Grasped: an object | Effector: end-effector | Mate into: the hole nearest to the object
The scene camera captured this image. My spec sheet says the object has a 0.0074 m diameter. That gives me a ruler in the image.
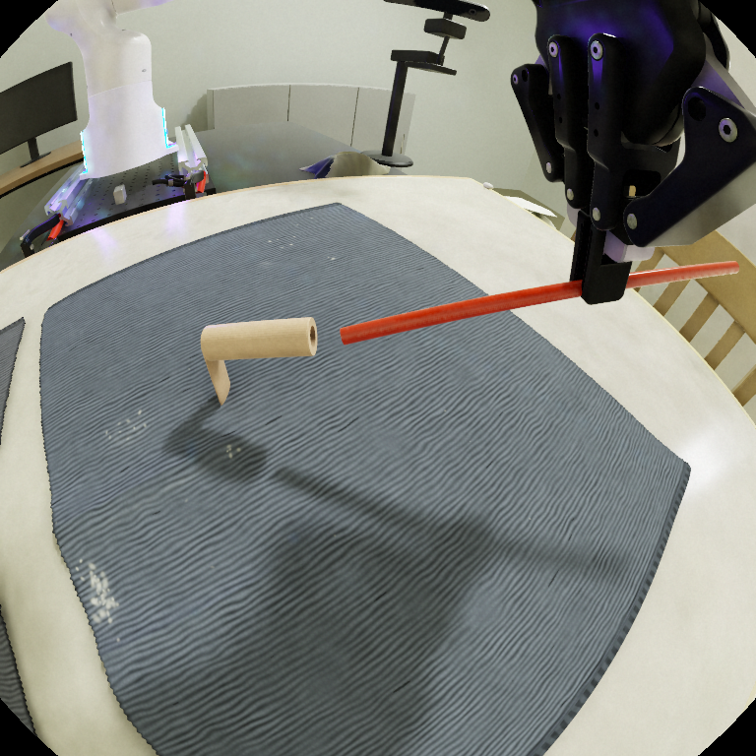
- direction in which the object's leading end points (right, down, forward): [-0.97, 0.21, 0.13]
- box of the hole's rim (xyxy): [310, 325, 315, 347]
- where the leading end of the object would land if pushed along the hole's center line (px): [313, 338]
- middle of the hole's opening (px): [312, 336]
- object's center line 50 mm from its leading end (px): [460, 310]
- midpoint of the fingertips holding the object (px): [594, 292]
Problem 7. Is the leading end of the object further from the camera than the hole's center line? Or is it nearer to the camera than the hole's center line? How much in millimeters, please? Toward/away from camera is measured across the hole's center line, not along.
further, 0.2 mm
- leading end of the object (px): [342, 336]
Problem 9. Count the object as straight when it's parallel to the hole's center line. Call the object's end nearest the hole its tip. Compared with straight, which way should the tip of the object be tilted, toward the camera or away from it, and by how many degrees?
Toward the camera, 3°
